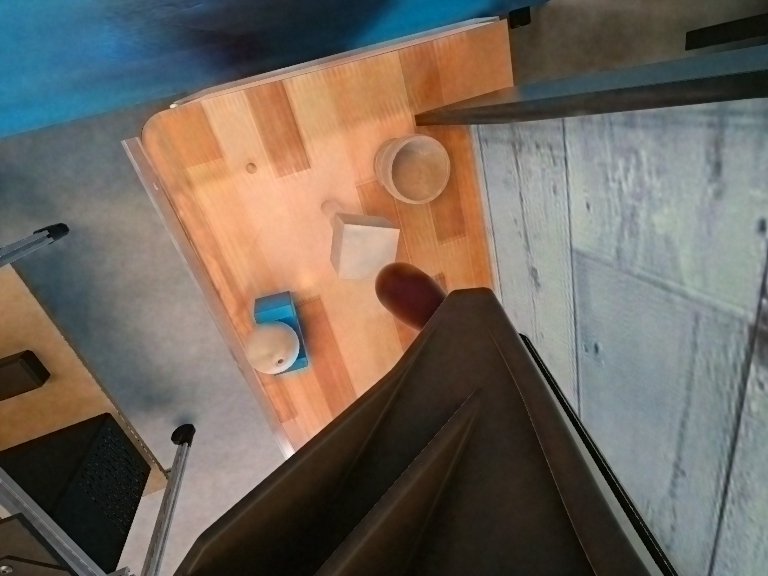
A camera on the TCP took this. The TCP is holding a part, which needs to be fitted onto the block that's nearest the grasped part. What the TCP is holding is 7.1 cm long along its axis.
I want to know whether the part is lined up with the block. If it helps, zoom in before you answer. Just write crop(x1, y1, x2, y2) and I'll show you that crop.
crop(290, 170, 490, 370)
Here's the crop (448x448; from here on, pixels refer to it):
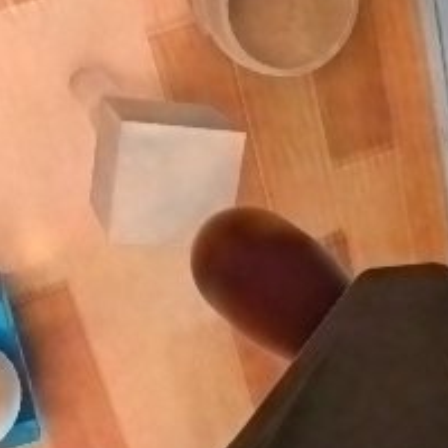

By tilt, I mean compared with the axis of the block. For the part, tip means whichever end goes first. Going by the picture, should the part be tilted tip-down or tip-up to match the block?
tip-up

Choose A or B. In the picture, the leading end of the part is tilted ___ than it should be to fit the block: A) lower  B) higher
A

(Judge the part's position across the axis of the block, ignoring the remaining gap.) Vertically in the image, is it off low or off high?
High

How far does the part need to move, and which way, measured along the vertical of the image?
3.2 mm toward the bottom

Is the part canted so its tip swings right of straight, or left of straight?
Left

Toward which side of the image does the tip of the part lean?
Left

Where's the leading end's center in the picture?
[232, 250]

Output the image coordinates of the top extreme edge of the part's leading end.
[232, 204]

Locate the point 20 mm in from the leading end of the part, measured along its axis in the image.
[278, 288]

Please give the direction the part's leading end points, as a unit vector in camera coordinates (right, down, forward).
[-0.33, -0.30, 0.90]

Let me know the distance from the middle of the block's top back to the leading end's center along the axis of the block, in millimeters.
48.3

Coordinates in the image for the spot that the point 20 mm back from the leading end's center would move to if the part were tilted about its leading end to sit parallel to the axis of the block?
[270, 296]

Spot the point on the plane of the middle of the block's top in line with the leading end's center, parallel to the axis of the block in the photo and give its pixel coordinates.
[170, 174]
